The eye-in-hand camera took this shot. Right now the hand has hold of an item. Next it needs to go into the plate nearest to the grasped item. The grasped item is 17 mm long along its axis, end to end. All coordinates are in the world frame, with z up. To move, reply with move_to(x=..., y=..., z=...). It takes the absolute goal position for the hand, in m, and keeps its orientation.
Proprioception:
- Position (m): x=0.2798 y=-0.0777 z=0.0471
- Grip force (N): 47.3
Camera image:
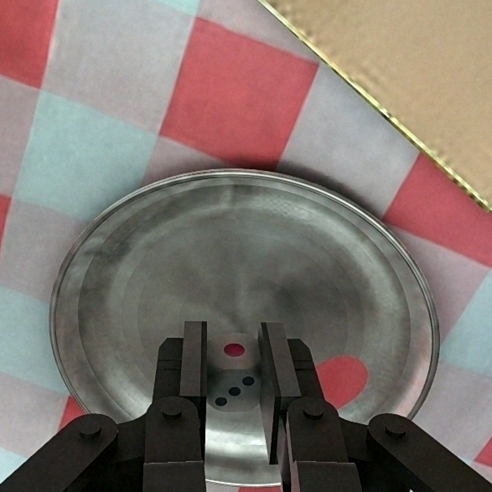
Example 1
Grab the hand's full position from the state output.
x=0.2798 y=-0.0777 z=0.0471
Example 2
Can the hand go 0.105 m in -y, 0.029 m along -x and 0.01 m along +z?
move_to(x=0.2508, y=-0.1827, z=0.0571)
